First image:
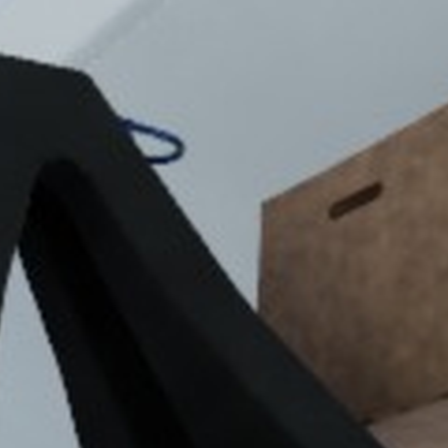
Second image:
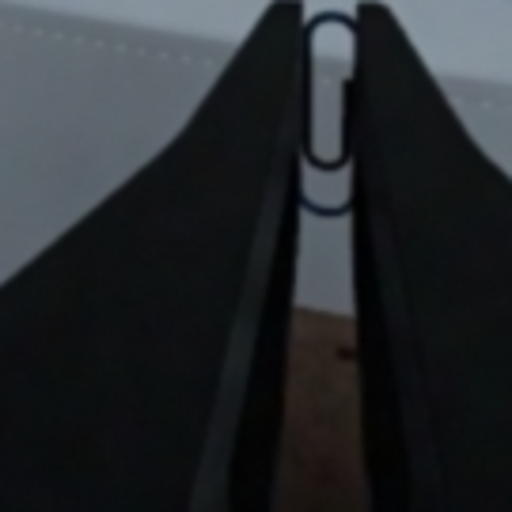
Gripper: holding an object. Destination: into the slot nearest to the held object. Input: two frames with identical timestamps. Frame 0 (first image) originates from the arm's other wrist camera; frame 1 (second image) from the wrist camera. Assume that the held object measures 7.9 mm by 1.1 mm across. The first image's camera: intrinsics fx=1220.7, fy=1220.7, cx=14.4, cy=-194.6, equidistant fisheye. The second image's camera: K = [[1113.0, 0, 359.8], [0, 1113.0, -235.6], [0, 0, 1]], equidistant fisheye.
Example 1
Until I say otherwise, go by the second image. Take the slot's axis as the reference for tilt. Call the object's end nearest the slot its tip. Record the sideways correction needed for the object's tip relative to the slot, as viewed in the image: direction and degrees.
Left, 10°
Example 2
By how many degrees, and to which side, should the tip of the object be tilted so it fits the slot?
10° to the left
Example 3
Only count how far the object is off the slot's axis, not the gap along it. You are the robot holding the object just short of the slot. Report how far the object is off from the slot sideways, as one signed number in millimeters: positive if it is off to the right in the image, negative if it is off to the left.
-10 mm
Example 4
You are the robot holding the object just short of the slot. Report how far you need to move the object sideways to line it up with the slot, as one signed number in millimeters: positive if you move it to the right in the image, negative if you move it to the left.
+10 mm
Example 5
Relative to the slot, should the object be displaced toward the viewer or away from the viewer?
Toward the viewer
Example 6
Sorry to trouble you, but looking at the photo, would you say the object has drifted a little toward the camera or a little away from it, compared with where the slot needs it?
away
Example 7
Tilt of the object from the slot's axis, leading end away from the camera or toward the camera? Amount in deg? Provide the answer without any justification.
3 degrees away
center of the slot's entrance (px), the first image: (355, 200)
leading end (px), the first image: (181, 156)
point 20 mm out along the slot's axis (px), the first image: (237, 141)
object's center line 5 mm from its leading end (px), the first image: (145, 144)
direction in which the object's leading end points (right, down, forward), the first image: [0.90, 0.37, 0.21]
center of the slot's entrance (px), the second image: (371, 358)
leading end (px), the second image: (325, 216)
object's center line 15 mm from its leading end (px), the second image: (327, 113)
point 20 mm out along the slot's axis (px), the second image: (408, 245)
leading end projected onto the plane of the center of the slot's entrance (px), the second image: (296, 331)
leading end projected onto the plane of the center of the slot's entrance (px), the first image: (299, 214)
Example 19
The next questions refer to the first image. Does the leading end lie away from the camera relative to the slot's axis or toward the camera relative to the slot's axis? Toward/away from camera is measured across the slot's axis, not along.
away
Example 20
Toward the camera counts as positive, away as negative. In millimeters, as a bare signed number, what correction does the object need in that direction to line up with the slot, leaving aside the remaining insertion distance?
9
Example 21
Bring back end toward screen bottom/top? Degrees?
Toward screen top, 8°
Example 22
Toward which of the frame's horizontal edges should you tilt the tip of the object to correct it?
Toward the bottom edge
